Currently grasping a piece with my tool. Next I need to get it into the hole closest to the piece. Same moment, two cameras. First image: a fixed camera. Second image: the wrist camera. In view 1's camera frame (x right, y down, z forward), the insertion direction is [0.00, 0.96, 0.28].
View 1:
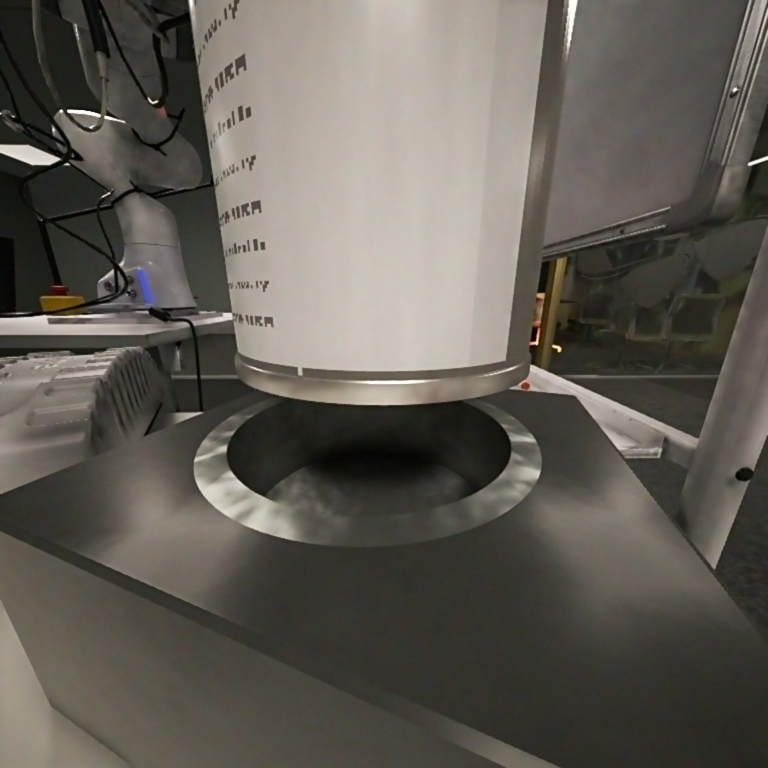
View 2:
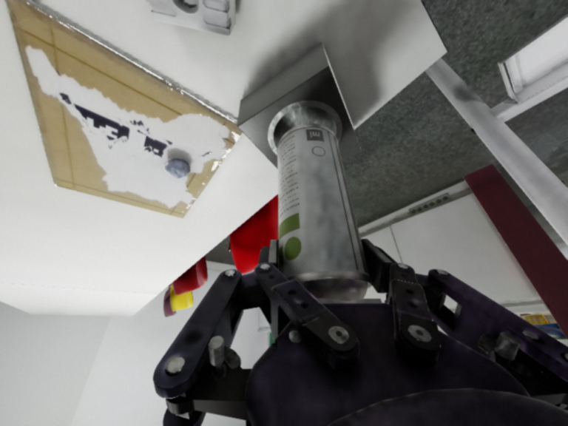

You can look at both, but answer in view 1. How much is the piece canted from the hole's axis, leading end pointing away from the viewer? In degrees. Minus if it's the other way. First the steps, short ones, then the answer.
If it were straight, the piece would be seen about 78° from end-on
It's seen about 78° from end-on
Its rear end leans 78 - 78 = 0°
Answer: 0

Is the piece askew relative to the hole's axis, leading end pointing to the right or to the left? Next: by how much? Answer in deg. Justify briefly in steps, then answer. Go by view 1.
Leading end at [383, 357]
50 mm back along its center line: [382, 110]
If it were straight, that would be at [383, 110]
The difference has a component of 1.4 px to the left
At about 5.03 px/mm, that's 1.4 / 5.03 = 0.3 mm
Its rear end leans asin(0.3 / 50) = 0° that way
Answer: 0 degrees

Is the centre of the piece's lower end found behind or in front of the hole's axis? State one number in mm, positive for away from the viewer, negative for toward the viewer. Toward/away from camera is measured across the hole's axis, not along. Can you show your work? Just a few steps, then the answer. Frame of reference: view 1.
View 1: leading end at [383, 357], hole at [371, 425]
View 2: leading end at [307, 150], hole at [304, 136]
Let g be the gap along the axis, d the offset away from view 1's camera, and s the offset to the right in view 1
s ≈ 3.0 mm
In view 1 it looks 16.3 mm out along the axis: 0.91 g + 0.41 d - 0.01 s = 16.3
In view 2 it looks 14.2 mm out along the axis: 0.62 g - 0.52 d + 0.58 s = 14.2
Solving: g = 18.7 mm, d = -1.7 mm
Answer: -1.7

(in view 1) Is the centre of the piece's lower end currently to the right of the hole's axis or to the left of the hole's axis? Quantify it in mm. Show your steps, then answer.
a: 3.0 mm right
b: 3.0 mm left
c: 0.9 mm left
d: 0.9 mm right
Leading end at [383, 357], hole at [371, 425]
Gap along the axis ≈ 18.6 mm
Pushed straight in, it lands at [382, 427]
Its miss has a component of 11.4 px to the right
Scale that way ≈ 3.76 px/mm
Offset = 11.4 / 3.76 = 3.0 mm
Answer: a

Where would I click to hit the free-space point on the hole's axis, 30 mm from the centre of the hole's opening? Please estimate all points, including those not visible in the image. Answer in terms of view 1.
[370, 310]

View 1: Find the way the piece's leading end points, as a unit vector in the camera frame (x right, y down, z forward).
[0.00, 0.96, 0.29]

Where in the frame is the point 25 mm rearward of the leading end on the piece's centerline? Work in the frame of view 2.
[309, 167]

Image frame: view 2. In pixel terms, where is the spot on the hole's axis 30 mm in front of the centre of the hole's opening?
[307, 155]

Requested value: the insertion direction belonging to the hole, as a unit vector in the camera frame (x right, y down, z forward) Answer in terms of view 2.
[-0.03, -0.85, 0.52]

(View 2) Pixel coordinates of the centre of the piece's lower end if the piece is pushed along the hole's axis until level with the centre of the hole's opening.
[305, 139]
